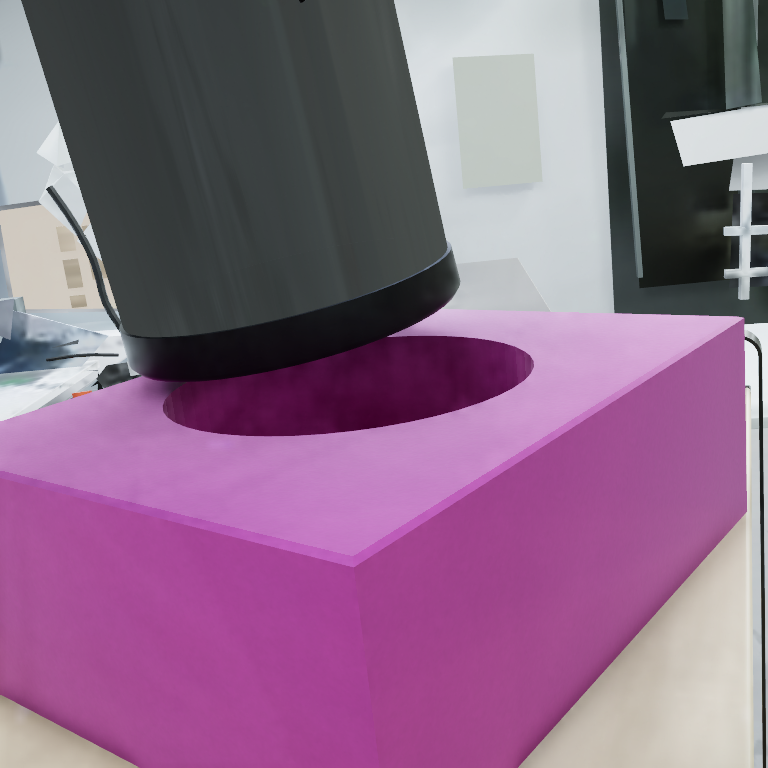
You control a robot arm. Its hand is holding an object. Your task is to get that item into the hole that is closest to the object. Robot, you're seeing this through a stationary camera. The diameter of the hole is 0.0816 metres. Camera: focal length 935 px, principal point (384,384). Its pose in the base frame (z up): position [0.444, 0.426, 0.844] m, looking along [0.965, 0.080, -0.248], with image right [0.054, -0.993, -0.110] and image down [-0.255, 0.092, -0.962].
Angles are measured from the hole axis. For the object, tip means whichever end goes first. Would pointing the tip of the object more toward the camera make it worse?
No

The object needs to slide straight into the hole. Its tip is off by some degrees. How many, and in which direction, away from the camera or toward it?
3 degrees, away from the camera.

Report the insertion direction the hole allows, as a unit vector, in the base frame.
[0.00, 0.00, -1.00]

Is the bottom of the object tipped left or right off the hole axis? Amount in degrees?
right, 7°

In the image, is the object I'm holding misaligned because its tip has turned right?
Yes

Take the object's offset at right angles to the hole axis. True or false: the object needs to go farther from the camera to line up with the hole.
False

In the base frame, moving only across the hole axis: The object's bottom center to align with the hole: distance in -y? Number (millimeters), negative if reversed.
+13.2

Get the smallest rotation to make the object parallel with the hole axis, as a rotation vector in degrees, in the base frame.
[6, 4, 0]

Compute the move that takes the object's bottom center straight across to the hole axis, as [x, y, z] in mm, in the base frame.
[-19.4, -13.2, 0.0]
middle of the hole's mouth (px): (348,377)
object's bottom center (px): (296,321)
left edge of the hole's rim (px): (164,401)
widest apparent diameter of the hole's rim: 374 px
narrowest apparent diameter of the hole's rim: 90 px
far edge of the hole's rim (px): (340,341)
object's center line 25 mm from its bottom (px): (269,219)
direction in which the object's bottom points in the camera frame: [0.22, 0.93, 0.30]
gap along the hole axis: 10.2 mm
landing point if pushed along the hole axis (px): (302,362)
